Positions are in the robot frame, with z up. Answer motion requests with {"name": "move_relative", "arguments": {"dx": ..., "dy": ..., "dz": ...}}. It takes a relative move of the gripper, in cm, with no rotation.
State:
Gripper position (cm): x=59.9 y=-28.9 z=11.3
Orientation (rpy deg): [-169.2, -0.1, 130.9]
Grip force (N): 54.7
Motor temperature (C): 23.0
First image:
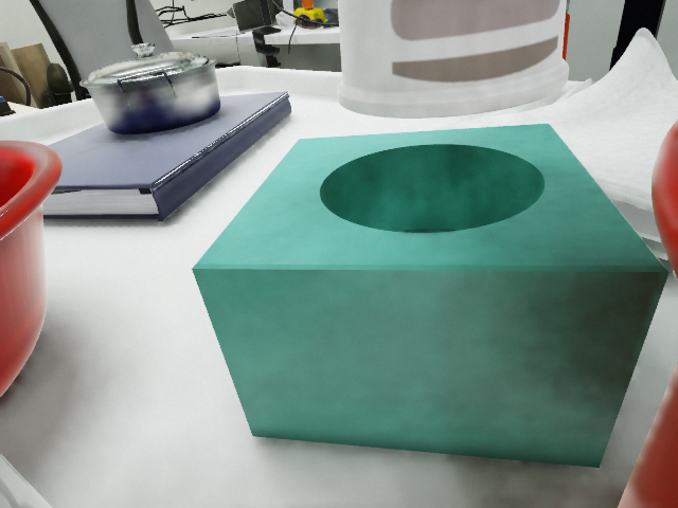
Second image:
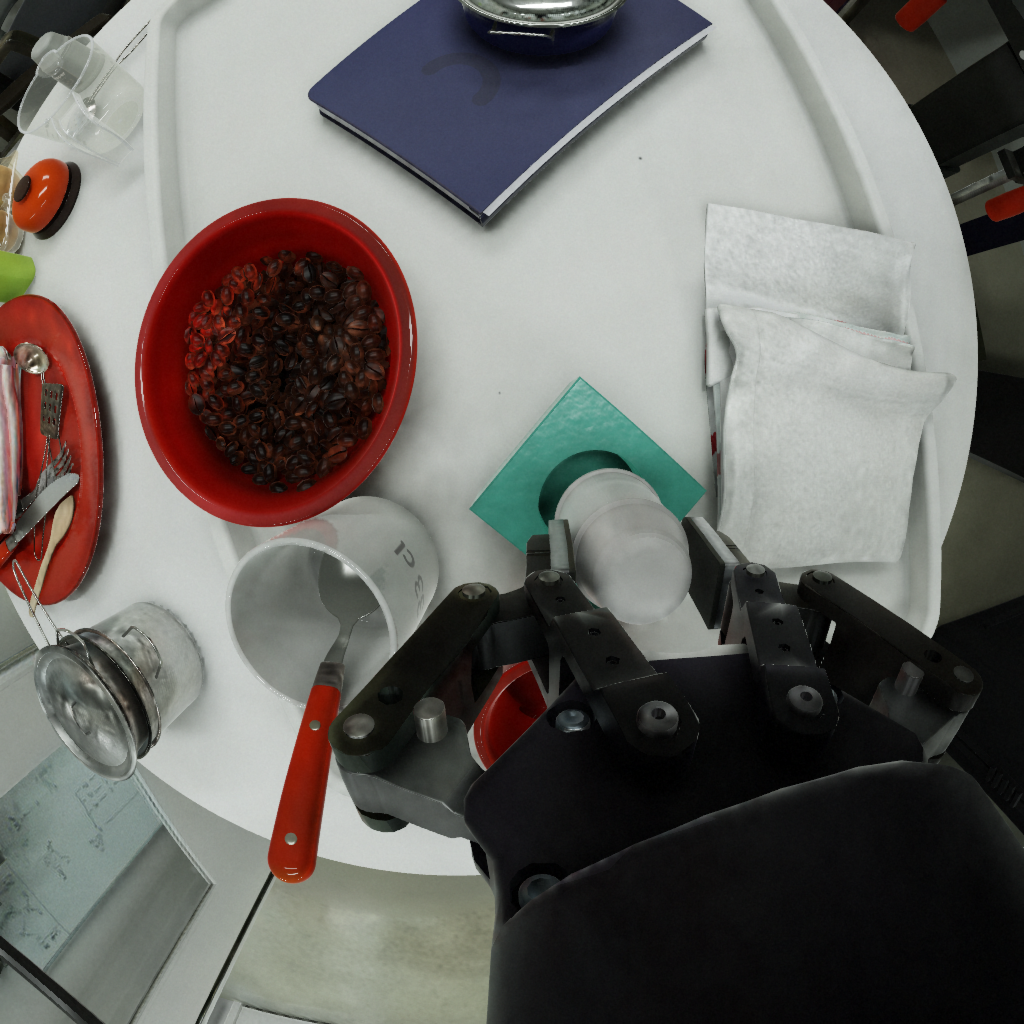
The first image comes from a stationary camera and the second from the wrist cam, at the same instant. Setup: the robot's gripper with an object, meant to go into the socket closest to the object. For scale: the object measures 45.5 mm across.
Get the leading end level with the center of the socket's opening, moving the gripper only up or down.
{"name": "move_relative", "arguments": {"dx": 0.0, "dy": 0.0, "dz": -2.1}}
